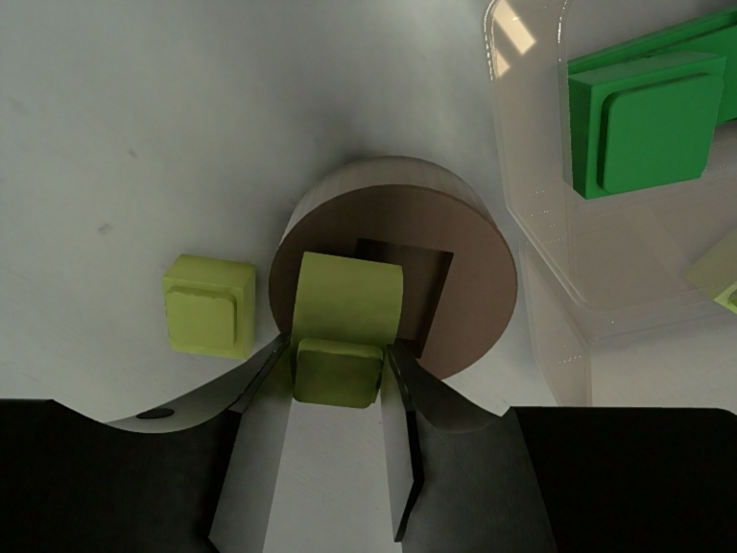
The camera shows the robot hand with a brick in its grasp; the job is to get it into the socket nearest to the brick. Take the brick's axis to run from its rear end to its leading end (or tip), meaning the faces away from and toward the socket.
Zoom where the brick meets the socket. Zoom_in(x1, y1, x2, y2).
zoom_in(170, 120, 530, 480)
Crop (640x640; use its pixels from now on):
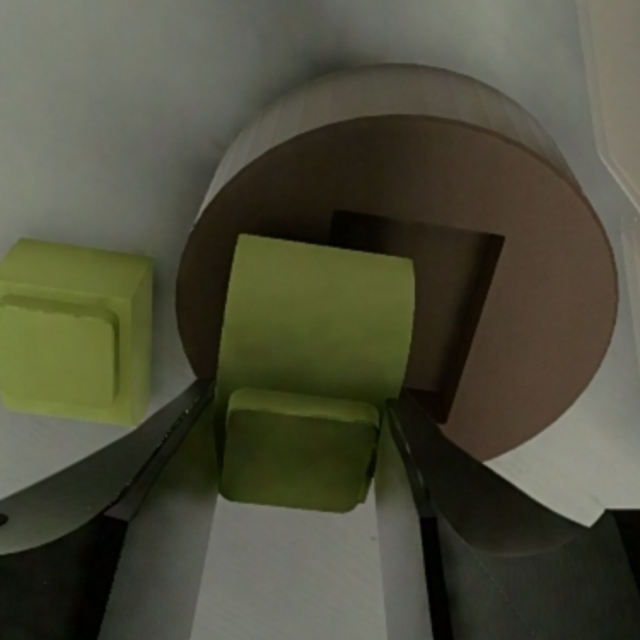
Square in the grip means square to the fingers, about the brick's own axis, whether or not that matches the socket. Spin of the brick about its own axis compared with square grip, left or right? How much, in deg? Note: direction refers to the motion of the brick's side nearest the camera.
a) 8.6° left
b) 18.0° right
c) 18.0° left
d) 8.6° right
d
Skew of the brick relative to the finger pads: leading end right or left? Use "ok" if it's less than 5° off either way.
ok
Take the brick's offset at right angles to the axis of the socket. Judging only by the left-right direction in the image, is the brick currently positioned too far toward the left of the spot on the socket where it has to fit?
Yes
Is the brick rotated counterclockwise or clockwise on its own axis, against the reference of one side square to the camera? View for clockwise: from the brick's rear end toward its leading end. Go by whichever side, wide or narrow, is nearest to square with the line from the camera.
Clockwise
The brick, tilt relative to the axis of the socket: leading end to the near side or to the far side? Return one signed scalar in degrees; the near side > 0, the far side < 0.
4.4
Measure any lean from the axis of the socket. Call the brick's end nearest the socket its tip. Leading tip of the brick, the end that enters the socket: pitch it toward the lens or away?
Away
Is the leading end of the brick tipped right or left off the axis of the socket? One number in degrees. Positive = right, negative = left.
-1.3
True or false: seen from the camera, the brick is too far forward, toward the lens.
False
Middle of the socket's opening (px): (395, 327)
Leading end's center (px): (308, 343)
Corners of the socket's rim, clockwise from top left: (333, 208), (506, 235), (446, 425), (300, 405)
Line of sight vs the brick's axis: 41.9°
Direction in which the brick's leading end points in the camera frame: [0.00, -0.60, 0.80]
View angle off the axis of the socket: 36.1°
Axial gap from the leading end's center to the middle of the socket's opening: 3.7 mm
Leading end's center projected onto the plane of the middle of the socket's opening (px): (309, 332)
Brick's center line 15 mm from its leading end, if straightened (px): (302, 393)
